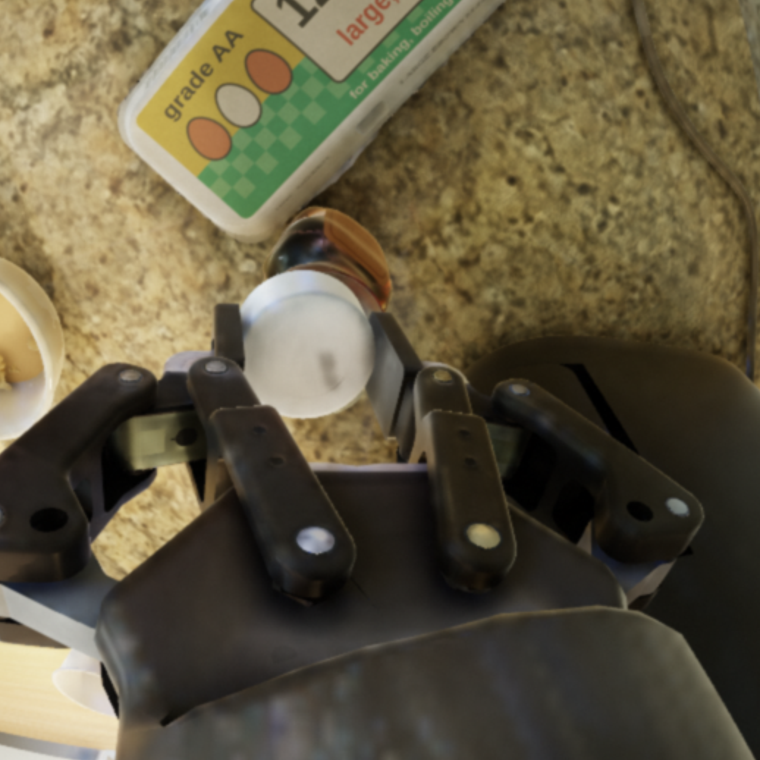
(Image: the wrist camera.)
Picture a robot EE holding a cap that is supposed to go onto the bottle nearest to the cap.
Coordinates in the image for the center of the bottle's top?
[318, 374]

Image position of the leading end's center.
[300, 334]

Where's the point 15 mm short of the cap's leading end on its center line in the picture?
[306, 353]

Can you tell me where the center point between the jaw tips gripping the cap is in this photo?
[301, 334]

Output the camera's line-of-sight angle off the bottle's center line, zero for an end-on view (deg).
31°

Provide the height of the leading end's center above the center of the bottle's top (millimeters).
16 mm

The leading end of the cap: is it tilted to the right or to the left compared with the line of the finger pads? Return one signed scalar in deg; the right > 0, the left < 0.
1

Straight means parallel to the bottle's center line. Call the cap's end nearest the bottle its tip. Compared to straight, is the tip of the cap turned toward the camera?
No

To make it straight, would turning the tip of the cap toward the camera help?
Yes

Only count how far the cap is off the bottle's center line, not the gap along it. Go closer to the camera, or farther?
Farther.

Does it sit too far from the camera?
No.

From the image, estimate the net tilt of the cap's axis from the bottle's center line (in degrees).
12°
